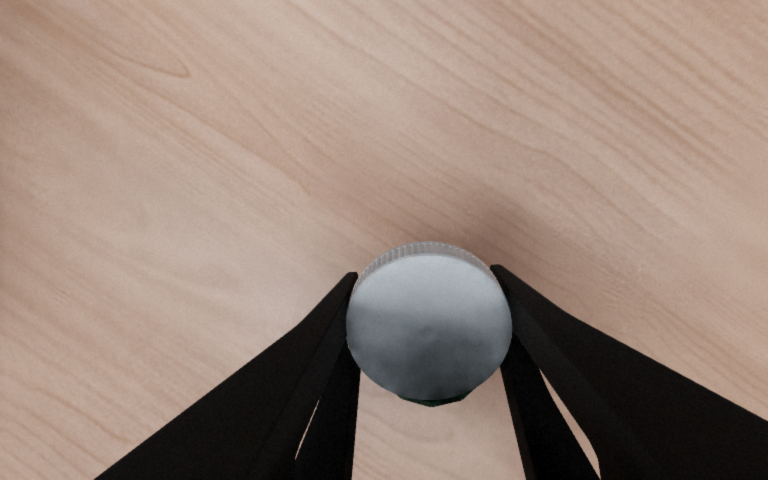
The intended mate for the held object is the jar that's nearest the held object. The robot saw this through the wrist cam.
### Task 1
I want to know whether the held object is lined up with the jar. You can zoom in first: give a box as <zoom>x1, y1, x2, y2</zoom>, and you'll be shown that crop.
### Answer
<zoom>280, 90, 620, 430</zoom>
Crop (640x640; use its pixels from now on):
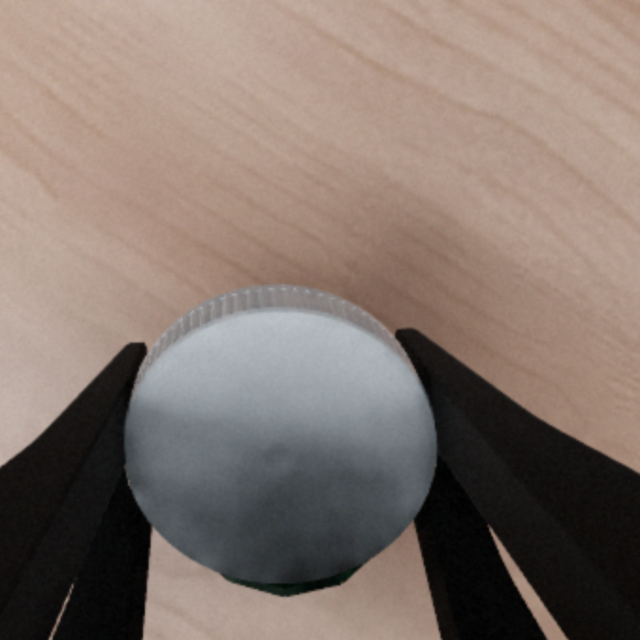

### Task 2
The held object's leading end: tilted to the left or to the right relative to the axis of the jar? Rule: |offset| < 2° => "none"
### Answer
right

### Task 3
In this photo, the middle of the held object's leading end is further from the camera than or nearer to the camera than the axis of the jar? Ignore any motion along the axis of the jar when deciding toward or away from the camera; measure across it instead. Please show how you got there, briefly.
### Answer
Leading end at (274, 421), jar at (285, 488)
Gap along the axis ≈ 7.4 mm
Pushed straight on, it lands at (271, 407)
Its miss has a component of 81.8 px nearer to the camera
Scale that way ≈ 6.38 px/mm
Offset = 81.8 / 6.38 = 12.8 mm
So: nearer

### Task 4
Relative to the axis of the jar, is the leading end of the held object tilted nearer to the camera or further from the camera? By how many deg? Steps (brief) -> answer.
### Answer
If it were straight, the held object would be seen about 17° from end-on
It's seen about 30° from end-on
Its back end leans 30 - 17 = 13° further from the camera, so its leading end points nearer to the camera
So: 13° nearer

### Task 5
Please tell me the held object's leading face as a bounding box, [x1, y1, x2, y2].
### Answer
[131, 284, 422, 542]

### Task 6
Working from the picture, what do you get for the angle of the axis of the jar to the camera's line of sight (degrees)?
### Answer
22

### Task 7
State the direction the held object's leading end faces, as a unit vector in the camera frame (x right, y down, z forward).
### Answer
[0.06, -0.31, 0.95]
